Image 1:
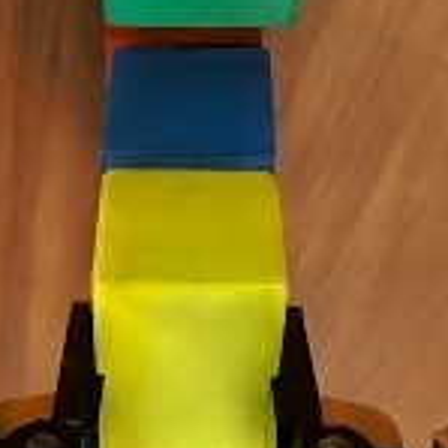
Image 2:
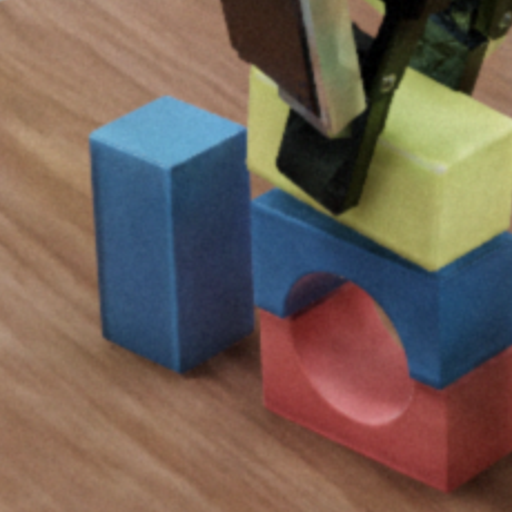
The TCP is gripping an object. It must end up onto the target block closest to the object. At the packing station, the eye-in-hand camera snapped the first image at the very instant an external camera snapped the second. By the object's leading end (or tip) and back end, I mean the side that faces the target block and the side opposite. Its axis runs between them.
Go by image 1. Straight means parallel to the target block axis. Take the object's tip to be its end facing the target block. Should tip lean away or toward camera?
toward

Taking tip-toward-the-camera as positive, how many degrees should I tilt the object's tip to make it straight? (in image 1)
6 degrees

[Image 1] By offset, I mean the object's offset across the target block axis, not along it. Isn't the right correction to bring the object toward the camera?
Yes

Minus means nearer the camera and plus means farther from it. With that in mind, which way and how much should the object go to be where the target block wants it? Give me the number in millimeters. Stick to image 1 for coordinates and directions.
-1.7 mm
